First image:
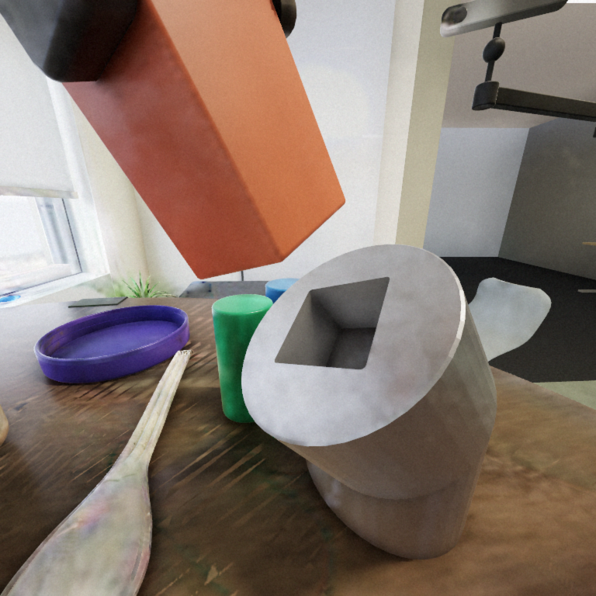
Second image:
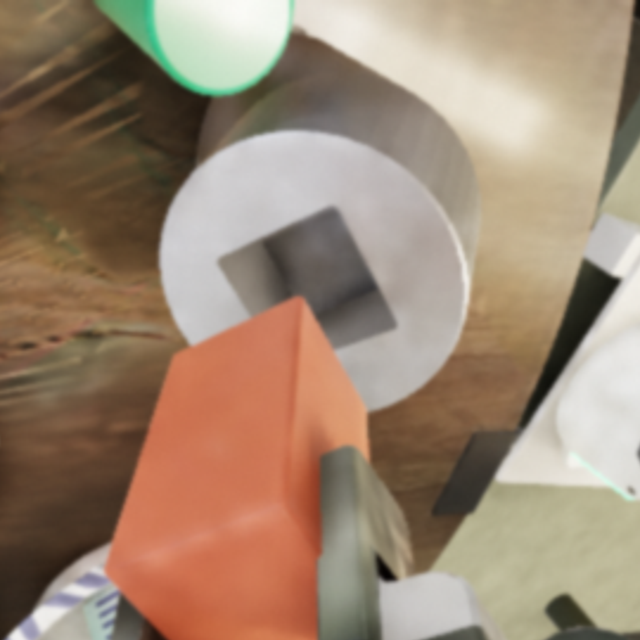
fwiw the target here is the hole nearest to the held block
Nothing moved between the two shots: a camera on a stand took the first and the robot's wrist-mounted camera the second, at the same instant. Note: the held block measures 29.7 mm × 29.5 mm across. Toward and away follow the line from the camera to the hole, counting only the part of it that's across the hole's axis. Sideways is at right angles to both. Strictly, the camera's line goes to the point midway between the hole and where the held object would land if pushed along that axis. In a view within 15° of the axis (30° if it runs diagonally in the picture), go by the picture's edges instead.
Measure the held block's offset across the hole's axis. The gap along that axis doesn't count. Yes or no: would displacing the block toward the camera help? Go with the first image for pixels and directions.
No
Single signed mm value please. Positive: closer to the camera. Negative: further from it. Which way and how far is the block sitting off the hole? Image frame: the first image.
2.3
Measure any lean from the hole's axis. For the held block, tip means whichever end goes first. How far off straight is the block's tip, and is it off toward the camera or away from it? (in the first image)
6°, toward the camera
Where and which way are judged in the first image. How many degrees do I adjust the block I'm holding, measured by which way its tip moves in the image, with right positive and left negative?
10°
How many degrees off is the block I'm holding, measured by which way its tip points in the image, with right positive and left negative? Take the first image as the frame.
-10°
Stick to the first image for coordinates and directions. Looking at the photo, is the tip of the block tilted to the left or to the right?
To the left.
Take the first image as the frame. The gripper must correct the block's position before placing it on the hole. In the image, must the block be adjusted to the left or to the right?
To the left
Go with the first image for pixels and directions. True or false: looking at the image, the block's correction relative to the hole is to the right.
False
